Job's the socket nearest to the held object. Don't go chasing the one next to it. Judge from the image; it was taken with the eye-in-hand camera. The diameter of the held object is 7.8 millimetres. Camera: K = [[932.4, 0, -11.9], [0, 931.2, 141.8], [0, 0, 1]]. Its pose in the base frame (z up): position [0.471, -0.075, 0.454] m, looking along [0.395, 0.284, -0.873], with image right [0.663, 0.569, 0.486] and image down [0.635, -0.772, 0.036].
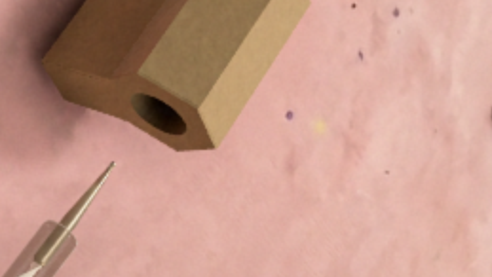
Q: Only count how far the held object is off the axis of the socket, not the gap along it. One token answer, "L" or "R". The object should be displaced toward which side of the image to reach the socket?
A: R

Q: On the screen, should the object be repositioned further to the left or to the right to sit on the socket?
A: It should be repositioned further to the right.

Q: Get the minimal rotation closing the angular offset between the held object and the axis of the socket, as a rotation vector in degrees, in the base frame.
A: [-6, 0, 0]

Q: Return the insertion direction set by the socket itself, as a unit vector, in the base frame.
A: [0.00, 1.00, 0.00]

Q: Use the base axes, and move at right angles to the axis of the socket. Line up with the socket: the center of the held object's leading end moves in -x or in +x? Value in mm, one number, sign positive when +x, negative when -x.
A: 3.5

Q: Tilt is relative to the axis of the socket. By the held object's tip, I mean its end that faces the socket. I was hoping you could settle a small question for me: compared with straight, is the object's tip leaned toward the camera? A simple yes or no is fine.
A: Yes

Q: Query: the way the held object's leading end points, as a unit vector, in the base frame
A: [0.00, 0.99, 0.10]

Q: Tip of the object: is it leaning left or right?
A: Right.

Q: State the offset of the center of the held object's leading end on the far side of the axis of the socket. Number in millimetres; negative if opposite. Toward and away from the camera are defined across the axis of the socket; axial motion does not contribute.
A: -3.8

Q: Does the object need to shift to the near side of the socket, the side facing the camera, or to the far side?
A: far

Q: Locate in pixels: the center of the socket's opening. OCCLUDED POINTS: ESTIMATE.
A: (158,114)

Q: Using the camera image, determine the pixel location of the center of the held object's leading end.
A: (114,162)

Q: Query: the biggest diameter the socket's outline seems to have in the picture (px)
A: 65

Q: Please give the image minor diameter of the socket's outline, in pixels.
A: 26

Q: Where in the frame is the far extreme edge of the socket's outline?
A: (150,125)

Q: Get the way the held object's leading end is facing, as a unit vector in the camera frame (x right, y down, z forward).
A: [0.61, -0.77, 0.19]

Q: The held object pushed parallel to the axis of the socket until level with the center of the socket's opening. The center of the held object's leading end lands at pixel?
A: (155,103)
